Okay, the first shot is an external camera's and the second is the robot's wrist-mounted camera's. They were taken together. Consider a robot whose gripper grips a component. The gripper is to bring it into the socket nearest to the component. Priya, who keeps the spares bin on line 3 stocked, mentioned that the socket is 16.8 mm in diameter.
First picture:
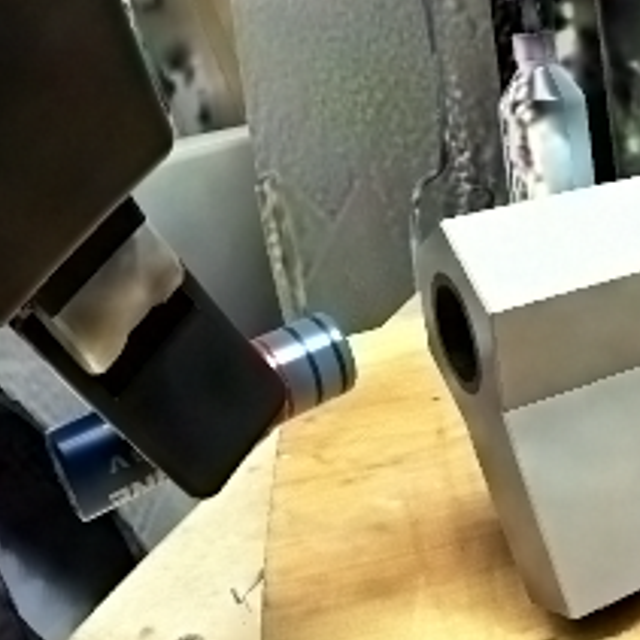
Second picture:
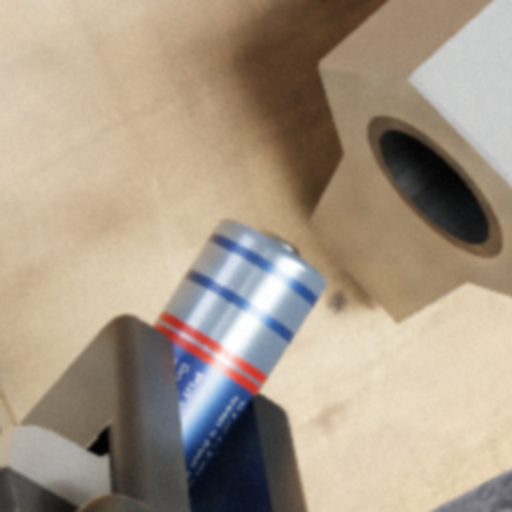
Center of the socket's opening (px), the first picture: (454, 333)
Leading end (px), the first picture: (340, 348)
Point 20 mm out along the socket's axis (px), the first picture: (338, 368)
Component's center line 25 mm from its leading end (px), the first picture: (209, 408)
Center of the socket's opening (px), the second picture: (433, 187)
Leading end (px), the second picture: (281, 240)
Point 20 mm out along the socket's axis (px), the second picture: (303, 305)
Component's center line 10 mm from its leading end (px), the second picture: (231, 317)
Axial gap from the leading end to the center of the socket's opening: 18 mm
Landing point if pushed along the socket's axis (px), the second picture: (398, 135)
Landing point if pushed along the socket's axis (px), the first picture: (438, 320)
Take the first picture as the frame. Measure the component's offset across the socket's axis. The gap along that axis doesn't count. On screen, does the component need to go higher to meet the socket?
No
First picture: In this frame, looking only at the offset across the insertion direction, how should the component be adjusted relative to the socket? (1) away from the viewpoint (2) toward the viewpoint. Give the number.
2
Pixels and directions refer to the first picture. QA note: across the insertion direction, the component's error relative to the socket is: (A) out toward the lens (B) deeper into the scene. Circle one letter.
B
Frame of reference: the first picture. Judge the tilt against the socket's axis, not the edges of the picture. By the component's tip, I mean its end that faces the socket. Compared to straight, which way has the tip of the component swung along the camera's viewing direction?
Away from the camera
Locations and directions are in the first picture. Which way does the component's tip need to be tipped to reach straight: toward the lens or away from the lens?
Toward the lens, by 16°.
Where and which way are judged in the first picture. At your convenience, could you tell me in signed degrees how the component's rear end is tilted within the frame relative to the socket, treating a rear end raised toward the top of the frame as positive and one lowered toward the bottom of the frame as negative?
-7°
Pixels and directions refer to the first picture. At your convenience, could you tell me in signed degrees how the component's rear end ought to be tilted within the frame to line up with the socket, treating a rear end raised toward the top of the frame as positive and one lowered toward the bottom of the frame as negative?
+7°
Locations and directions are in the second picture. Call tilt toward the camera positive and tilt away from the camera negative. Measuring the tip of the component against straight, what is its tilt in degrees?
+8°
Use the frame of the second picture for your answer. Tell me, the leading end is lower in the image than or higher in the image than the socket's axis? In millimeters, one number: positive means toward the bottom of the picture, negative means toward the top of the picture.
-7
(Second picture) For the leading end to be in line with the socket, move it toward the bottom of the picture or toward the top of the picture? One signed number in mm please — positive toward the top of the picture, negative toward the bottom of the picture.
-7
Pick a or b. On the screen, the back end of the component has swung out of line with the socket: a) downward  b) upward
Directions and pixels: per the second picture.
a
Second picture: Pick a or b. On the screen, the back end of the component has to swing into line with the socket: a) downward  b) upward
b
